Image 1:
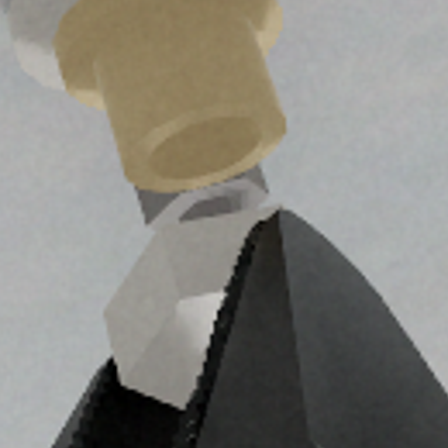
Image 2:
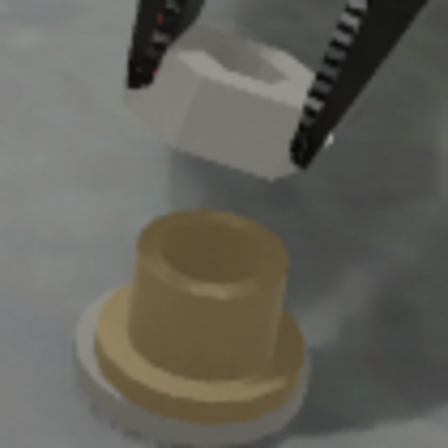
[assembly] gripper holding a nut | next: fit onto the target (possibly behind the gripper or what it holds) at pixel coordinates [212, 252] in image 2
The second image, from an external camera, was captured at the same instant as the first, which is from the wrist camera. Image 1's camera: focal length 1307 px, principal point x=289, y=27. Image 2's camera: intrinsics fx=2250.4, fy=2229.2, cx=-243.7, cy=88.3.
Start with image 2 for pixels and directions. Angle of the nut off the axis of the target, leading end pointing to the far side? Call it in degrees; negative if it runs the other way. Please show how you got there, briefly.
If it were straight, the nut would be seen about 57° from end-on
It's seen about 72° from end-on
Its back end leans 72 - 57 = 15° to the far side, so its leading end points to the near side
So: -15

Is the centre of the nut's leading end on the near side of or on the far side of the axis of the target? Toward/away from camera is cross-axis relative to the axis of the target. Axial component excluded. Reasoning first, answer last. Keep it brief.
Image 2: leading end at x=216, y=132, target at x=212, y=252
Image 1: leading end at x=221, y=287, target at x=206, y=149
Let g be the gap along the axis, d the offset away from image 2's camera, and s the offset to the right in image 2
s ≈ -0.9 mm
In image 2 it looks 7.7 mm out along the axis: 0.81 g + 0.58 d = 7.7
In image 1 it looks 7.4 mm out along the axis: 0.9 g - 0.33 d - 0.29 s = 7.4
Solving: g = 8.5 mm, d = 1.5 mm
So: Far side

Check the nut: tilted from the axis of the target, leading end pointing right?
No

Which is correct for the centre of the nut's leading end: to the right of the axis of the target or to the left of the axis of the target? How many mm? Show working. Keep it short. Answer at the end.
Leading end at x=216, y=132, target at x=212, y=252
Gap along the axis ≈ 8.5 mm
Pushed straight on, it lands at x=201, y=238
Its miss has a component of 13.3 px left
Scale that way ≈ 15.48 px/mm
Offset = 13.3 / 15.48 = 0.9 mm
So: Left, 0.9 mm

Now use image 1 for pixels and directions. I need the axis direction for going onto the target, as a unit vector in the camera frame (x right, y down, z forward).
[-0.32, -0.81, 0.50]

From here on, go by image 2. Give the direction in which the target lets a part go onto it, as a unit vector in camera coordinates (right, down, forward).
[-0.01, 0.84, 0.54]

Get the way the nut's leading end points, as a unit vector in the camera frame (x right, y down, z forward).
[-0.29, 0.89, 0.35]

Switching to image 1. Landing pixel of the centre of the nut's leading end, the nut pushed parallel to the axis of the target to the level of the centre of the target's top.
x=179, y=154
